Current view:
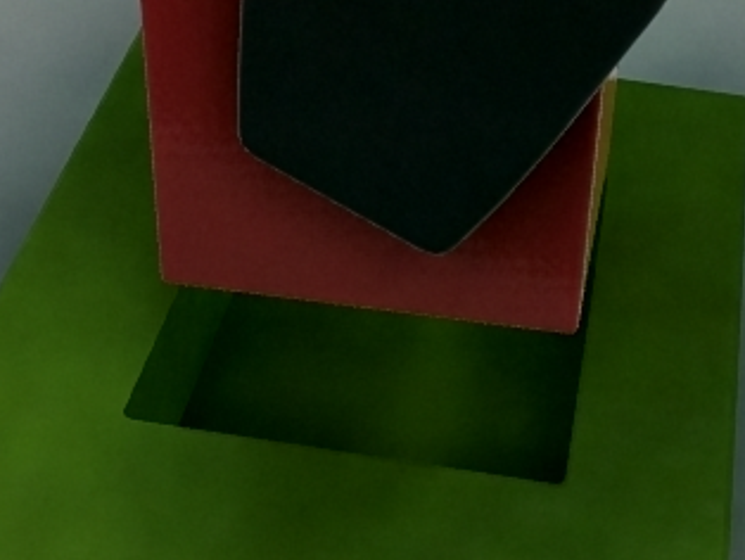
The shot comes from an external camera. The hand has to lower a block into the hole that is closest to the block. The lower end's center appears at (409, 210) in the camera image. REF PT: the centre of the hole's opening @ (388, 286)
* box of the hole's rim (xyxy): [121, 126, 609, 484]
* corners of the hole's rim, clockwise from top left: (246, 126), (609, 176), (564, 484), (121, 419)
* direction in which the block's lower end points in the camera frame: [-0.07, 0.85, 0.52]
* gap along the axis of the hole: 9.7 mm
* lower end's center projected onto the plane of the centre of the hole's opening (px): (410, 271)

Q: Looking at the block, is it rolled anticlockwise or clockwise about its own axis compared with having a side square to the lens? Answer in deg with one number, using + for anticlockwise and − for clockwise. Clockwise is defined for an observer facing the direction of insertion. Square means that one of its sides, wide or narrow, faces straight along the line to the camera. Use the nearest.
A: -11

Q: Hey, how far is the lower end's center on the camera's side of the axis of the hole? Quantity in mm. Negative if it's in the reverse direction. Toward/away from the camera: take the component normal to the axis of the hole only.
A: -2.3

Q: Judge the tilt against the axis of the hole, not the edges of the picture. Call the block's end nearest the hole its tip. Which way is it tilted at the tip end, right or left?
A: left

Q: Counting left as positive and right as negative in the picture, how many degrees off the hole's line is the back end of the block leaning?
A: -2°

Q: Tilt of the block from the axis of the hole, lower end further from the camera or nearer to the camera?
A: nearer

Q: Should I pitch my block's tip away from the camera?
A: Yes.

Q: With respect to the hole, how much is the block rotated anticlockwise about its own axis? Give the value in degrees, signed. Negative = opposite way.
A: 0
